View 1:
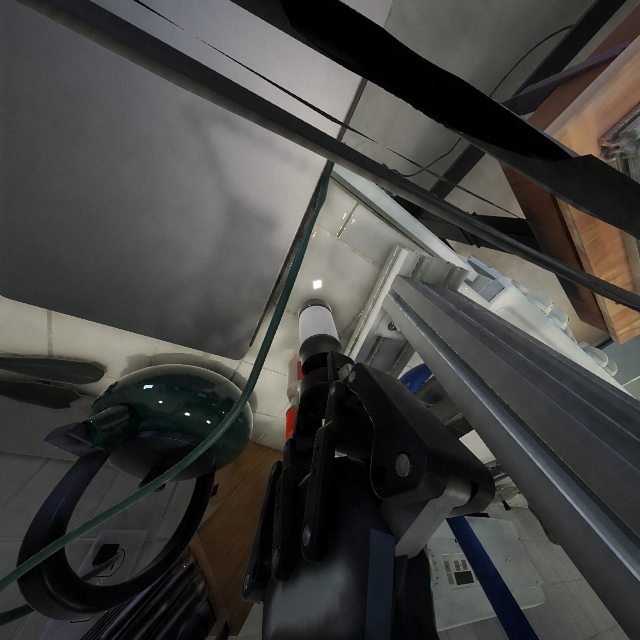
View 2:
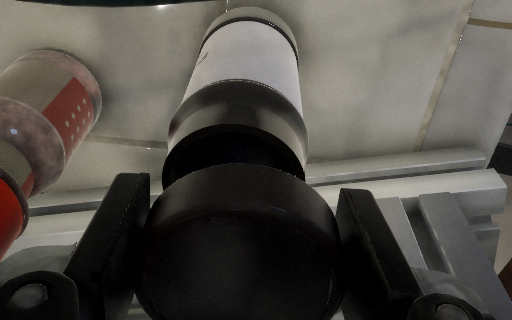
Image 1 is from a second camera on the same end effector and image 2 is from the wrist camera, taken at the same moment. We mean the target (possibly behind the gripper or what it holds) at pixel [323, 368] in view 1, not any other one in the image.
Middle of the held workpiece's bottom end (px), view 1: [327, 386]
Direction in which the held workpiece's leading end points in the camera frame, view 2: [0.01, -0.54, 0.84]
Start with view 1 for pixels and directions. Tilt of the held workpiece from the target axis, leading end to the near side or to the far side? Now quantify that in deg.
Far side, 1 degree
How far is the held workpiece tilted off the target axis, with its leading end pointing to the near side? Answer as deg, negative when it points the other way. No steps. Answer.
-1
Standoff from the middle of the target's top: 24 mm
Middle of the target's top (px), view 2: [233, 187]
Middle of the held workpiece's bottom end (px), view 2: [241, 243]
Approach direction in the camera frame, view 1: [-0.11, -0.53, 0.84]
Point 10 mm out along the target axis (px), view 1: [324, 377]
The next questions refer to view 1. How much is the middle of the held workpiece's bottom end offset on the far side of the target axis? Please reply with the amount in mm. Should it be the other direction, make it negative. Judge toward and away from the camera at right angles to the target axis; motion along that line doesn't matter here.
-4
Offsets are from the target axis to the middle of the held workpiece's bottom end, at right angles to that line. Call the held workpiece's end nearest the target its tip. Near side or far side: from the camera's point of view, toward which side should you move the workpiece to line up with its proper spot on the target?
Far side
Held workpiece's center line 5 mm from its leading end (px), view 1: [327, 392]
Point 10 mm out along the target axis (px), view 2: [231, 210]
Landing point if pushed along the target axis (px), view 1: [323, 365]
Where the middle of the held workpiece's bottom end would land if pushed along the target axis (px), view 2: [245, 182]
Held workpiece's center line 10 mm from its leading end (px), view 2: [239, 275]
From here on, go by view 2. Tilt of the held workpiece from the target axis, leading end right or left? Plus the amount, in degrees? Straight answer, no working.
Left, 1 degree
